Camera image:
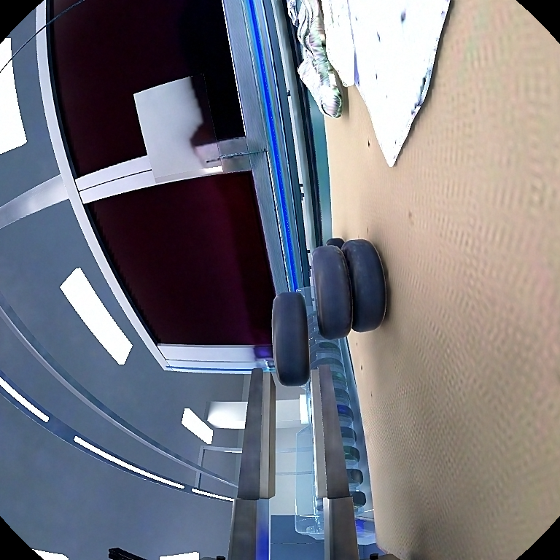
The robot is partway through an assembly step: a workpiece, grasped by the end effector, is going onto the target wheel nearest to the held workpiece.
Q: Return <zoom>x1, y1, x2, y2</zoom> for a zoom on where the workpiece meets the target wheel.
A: <zoom>160, 180, 480, 500</zoom>
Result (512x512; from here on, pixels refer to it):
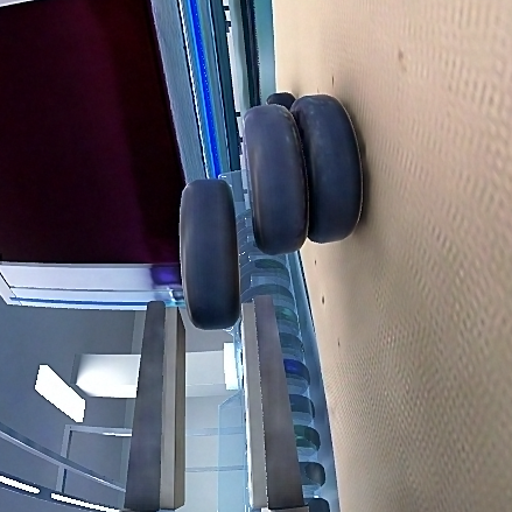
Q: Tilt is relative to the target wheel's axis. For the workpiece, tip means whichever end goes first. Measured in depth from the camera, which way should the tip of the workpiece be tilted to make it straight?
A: Toward the camera
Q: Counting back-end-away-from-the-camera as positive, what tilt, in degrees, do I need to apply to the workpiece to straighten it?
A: 2.3 degrees
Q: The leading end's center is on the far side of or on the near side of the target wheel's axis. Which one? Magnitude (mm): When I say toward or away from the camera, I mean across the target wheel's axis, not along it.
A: Hard to tell from this view: somewhere between 11 mm to the near side and 5 mm to the far side. I'd look again from closer, or from another side.
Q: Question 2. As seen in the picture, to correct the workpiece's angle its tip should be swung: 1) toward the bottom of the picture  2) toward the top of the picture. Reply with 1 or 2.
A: 2
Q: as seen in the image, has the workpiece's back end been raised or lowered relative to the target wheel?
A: it's been raised.
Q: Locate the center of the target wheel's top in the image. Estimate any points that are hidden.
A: [248, 182]
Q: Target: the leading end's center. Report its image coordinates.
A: [236, 252]
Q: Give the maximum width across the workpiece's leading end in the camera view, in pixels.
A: 140 px
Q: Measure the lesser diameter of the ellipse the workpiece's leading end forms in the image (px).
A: 5 px
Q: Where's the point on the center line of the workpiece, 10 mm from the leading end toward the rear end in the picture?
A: [202, 254]
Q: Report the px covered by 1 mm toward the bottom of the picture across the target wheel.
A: 3.4
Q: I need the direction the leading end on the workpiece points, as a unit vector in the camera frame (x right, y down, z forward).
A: [1.00, -0.07, -0.06]
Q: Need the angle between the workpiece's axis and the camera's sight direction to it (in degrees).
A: 88.1°
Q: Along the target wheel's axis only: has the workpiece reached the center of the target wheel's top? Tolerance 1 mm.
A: no
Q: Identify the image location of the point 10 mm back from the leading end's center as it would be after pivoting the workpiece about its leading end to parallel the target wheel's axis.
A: [202, 256]
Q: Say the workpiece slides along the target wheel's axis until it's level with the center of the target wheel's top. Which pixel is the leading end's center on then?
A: [255, 250]
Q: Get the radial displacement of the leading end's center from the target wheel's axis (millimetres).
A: 20 mm
